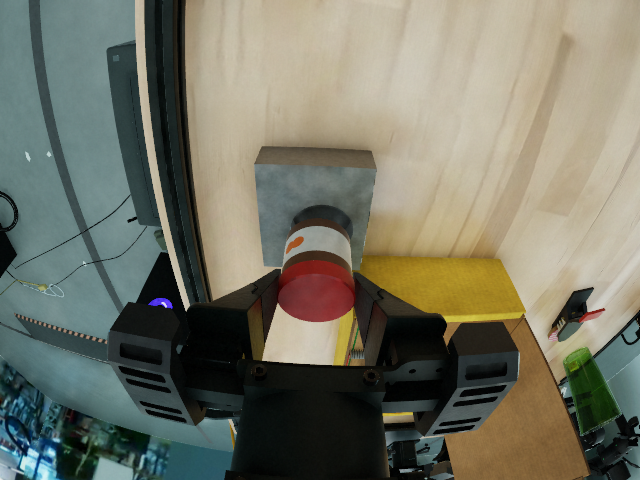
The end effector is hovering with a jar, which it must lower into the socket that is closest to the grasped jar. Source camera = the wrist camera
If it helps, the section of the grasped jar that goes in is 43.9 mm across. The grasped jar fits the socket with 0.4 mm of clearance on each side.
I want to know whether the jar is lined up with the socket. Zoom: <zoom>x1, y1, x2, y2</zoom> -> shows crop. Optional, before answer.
<zoom>250, 190, 400, 340</zoom>
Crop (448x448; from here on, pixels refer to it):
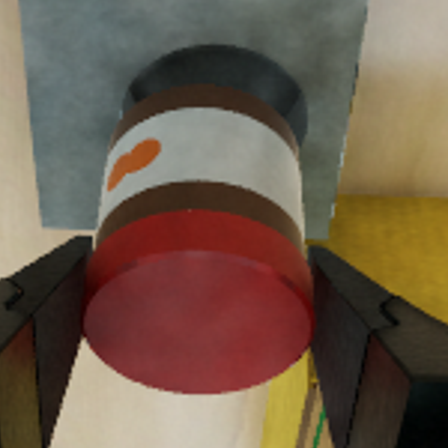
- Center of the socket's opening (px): (214, 122)
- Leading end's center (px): (203, 153)
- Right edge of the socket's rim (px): (307, 124)
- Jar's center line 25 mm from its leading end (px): (200, 232)
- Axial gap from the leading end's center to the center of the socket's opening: 9.4 mm
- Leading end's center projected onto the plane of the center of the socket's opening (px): (204, 128)
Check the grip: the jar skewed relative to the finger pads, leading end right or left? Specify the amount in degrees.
0 deg
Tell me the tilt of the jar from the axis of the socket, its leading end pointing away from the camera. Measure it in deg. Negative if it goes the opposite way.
-1
